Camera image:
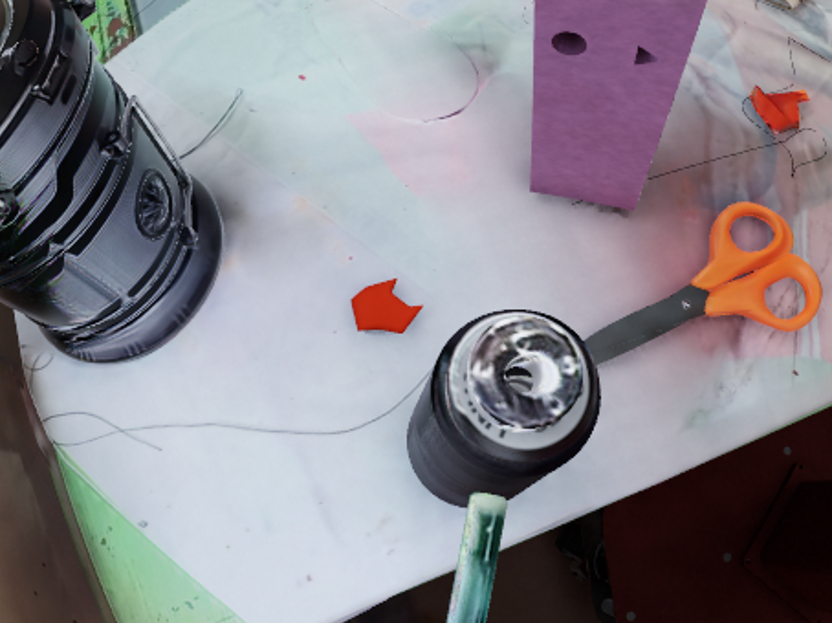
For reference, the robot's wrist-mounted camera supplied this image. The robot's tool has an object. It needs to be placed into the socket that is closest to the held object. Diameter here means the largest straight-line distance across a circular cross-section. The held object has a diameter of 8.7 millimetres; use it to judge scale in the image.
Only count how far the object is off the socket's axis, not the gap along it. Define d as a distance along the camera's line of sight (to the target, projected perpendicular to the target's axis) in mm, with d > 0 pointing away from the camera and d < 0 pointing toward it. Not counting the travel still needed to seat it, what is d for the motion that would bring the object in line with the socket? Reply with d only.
3
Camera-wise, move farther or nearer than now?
Farther
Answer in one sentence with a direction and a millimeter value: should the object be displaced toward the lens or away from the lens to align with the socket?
It should be displaced 3 mm away from the lens.
